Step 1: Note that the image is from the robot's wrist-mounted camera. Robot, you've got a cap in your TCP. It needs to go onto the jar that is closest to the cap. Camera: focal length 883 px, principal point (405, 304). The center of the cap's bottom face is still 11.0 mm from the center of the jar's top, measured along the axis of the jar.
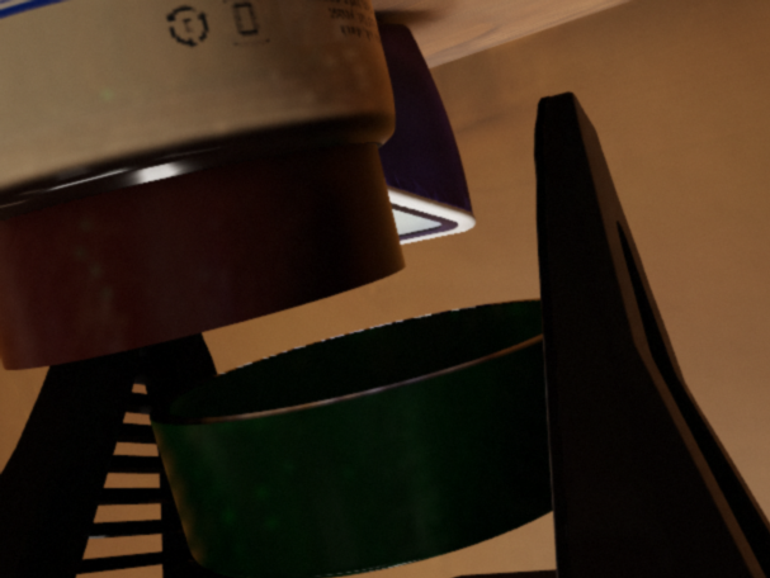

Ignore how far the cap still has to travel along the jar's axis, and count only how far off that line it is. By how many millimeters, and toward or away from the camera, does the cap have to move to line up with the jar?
4.9 mm away from the camera.

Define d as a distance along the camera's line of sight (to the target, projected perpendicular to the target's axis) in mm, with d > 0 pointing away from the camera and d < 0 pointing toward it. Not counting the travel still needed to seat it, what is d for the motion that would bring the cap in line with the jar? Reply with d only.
4.9

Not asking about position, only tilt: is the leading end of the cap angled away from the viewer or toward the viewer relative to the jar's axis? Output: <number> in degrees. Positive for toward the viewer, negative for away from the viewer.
-1.1

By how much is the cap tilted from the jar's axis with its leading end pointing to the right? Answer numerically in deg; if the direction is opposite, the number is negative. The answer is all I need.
0.0

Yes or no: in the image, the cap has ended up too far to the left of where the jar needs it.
No
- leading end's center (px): (371, 351)
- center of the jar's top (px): (213, 311)
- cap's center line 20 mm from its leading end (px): (403, 479)
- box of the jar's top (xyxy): [3, 264, 404, 370]
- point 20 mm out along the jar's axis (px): (247, 438)
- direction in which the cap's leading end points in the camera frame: [-0.23, -0.97, -0.09]
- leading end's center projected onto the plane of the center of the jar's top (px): (353, 279)
